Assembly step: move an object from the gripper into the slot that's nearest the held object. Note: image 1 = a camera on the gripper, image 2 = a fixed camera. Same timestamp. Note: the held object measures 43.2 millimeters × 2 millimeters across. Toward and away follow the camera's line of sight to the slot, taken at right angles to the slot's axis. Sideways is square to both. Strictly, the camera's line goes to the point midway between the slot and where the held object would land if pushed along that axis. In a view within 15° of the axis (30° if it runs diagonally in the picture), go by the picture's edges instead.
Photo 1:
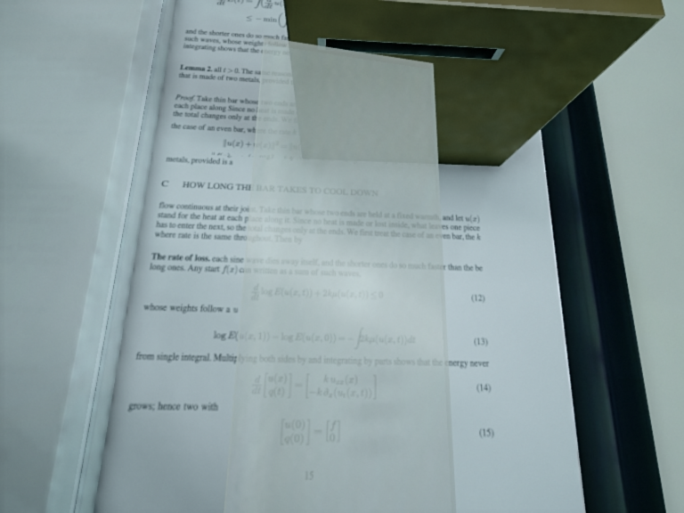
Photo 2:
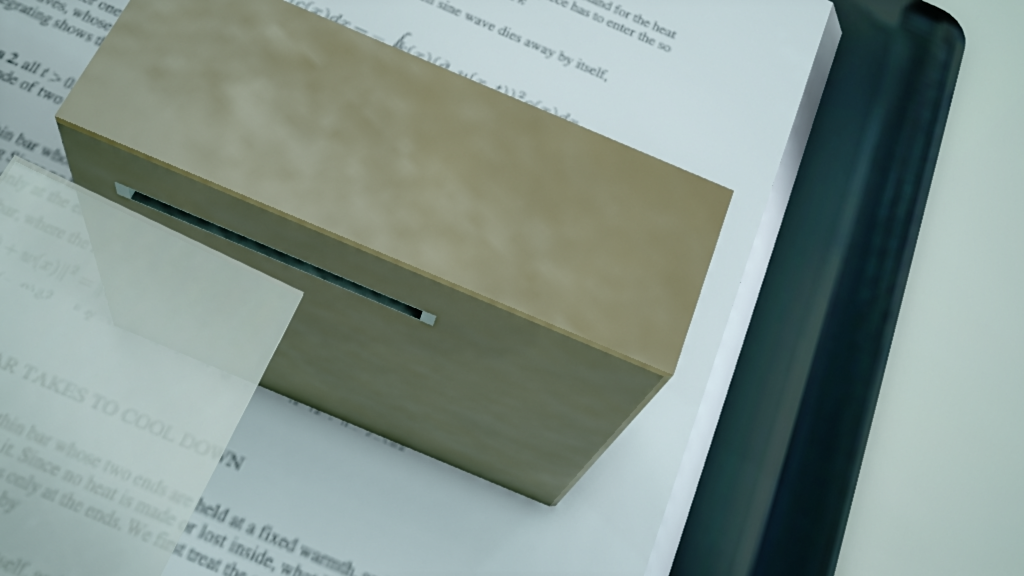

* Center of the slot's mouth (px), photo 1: (410, 49)
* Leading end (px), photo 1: (351, 54)
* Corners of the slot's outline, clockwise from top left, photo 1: (325, 39), (497, 49), (490, 59), (325, 49)
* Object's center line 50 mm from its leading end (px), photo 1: (348, 244)
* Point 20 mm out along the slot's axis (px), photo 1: (413, 117)
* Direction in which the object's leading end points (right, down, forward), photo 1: [0.02, -0.98, 0.22]
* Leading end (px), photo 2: (161, 227)
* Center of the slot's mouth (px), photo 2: (275, 254)
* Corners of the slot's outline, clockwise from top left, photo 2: (128, 187), (422, 311), (419, 319), (130, 198)
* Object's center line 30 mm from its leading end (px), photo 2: (50, 415)
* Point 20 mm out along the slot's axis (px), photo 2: (212, 376)
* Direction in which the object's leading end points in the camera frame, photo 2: [0.34, -0.83, 0.45]
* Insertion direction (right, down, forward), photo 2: [0.34, -0.83, 0.44]
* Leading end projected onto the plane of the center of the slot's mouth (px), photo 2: (172, 208)
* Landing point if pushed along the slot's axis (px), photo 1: (351, 43)
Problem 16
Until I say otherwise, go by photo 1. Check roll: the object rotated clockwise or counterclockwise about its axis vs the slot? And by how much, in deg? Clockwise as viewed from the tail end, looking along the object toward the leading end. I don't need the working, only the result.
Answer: Clockwise, 6 deg
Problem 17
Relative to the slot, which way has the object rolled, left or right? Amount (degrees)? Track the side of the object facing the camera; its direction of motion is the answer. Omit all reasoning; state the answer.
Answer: Right, 6 deg
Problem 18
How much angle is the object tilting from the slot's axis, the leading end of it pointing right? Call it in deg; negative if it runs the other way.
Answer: 0
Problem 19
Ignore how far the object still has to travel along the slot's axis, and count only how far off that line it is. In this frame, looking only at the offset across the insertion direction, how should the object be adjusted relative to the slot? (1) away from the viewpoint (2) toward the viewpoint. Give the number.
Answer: 1
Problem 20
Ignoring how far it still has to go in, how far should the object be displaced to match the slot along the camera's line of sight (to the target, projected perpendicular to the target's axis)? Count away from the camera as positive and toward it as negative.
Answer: +3.8 mm
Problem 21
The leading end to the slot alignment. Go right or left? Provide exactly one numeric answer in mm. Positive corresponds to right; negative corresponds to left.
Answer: 15.3
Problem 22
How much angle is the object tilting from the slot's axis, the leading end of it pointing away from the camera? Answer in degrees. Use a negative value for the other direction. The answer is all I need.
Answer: 1
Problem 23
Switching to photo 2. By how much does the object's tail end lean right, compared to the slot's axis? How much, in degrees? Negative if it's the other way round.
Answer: 0
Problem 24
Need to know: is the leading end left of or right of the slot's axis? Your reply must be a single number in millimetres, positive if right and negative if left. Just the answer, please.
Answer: -15.5
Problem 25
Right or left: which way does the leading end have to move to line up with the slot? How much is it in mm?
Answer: Right, 15.5 mm
